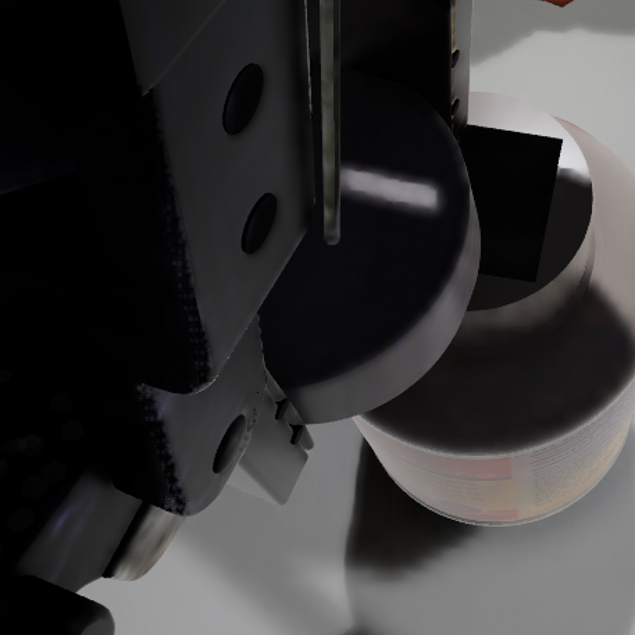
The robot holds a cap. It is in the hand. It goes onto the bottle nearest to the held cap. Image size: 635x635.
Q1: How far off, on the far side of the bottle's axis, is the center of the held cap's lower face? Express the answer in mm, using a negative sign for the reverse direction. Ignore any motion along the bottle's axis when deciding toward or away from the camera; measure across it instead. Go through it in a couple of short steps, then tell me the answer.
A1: Leading end at [320, 274], bottle at [470, 195]
Gap along the axis ≈ 7.3 mm
Pushed straight on, it lands at [332, 296]
Its miss has a component of 55.8 px to the near side
Scale that way ≈ 7.11 px/mm
Offset = 55.8 / 7.11 = 7.8 mm
Answer: -7.8

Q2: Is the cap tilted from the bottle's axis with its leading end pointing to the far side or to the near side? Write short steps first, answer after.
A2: If it were straight, the cap would be seen about 25° from end-on
It's seen about 29° from end-on
Its back end leans 29 - 25 = 4° to the far side, so its leading end points to the near side
Answer: near side
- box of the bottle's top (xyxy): [347, 90, 593, 312]
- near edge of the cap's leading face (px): [357, 415]
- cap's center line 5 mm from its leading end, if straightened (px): [312, 258]
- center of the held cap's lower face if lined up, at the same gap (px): [466, 169]
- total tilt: 4°
